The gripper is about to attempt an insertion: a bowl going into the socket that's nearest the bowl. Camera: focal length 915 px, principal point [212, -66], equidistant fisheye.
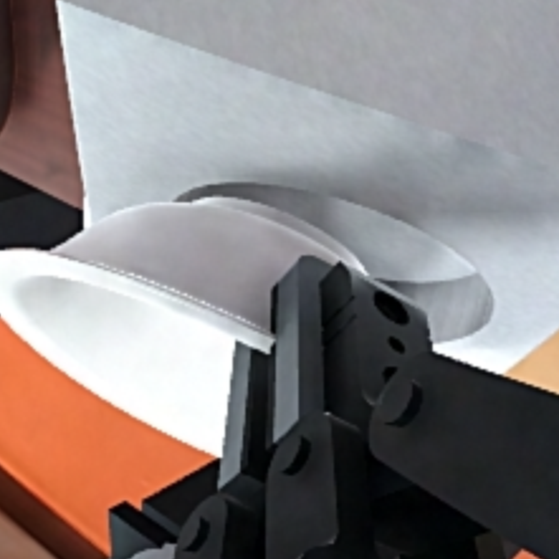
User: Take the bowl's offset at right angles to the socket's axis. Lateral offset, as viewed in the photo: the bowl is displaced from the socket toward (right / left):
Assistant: Left
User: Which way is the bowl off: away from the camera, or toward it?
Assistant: toward
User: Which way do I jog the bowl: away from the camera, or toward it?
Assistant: away
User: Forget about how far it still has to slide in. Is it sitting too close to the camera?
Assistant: Yes
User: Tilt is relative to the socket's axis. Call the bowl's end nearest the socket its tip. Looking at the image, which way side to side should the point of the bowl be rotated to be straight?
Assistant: Left
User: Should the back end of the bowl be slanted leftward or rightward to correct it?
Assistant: It should be slanted rightward.
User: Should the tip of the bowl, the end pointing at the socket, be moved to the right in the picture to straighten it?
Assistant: No
